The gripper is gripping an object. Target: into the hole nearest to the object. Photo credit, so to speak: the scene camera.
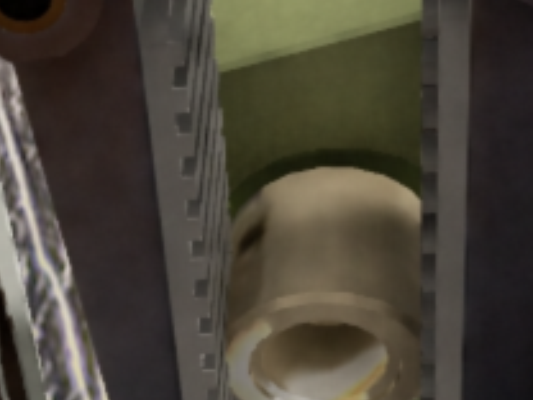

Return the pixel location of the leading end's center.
(331, 234)
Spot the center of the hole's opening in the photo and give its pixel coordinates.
(334, 235)
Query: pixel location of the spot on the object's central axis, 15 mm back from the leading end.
(324, 355)
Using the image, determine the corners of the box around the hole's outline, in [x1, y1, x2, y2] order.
[215, 147, 457, 314]
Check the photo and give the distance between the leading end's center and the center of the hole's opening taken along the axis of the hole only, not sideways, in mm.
5.5 mm
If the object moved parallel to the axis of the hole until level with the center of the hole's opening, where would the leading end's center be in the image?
(332, 193)
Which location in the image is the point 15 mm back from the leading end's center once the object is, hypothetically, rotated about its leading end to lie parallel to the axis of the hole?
(328, 352)
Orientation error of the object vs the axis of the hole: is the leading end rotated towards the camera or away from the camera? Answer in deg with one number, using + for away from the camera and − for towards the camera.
-1
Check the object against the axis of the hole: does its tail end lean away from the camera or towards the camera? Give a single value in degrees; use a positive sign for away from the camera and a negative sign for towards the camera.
1
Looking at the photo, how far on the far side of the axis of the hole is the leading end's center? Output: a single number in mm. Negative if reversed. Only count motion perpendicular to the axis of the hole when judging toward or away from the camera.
-5.6
